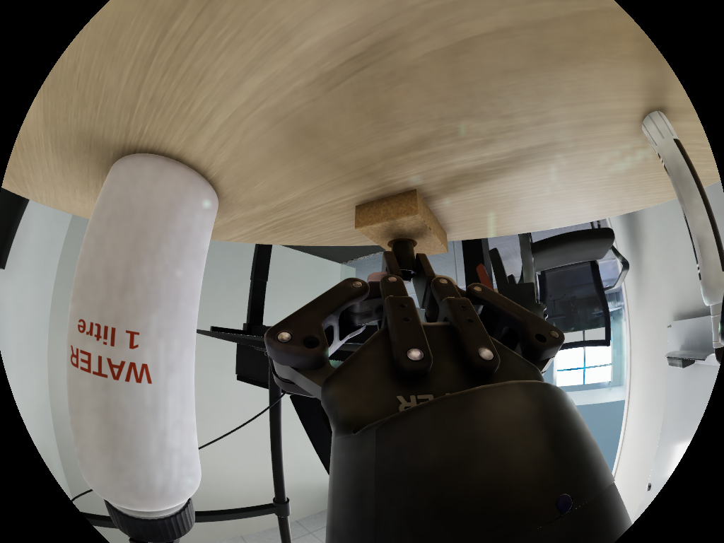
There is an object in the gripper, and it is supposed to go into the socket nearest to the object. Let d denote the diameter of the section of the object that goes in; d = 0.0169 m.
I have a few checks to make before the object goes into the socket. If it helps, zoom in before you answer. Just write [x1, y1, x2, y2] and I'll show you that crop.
[340, 200, 440, 300]
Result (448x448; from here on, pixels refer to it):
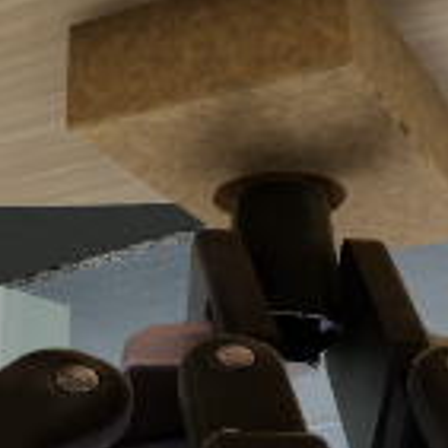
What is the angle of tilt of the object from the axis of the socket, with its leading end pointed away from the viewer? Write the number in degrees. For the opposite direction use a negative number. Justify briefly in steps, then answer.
If it were straight, the object would be seen about 68° from end-on
It's seen about 60° from end-on
Its rear end leans 68 - 60 = 8° toward the viewer, so its leading end points away from the viewer
So: 8
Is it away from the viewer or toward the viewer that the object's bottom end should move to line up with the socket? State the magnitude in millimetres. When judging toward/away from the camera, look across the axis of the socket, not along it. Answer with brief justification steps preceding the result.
Leading end at [279, 203], socket at [279, 198]
Gap along the axis ≈ 5.1 mm
Pushed straight in, it lands at [278, 174]
Its miss has a component of 23.8 px toward the viewer
Scale that way ≈ 2.3 px/mm
Offset = 23.8 / 2.3 = 10.3 mm
So: Away, 10.3 mm
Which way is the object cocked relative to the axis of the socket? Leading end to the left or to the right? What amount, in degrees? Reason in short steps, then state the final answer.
Leading end at [279, 203]
20 mm back along its center line: [285, 317]
If it were straight, that would be at [283, 324]
The difference has a component of 1.9 px to the right
At about 6.51 px/mm, that's 1.9 / 6.51 = 0.3 mm
Its rear end leans asin(0.3 / 20) = 1° that way, so its leading end points to the left
So: Left, 1°
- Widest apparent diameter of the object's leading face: 98 px
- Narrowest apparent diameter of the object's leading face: 50 px
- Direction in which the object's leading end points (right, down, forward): [0.03, -0.91, 0.42]
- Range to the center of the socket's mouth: 19.6 cm
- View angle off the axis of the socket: 68°
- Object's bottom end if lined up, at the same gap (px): [280, 226]
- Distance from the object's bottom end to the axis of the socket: 10.3 mm
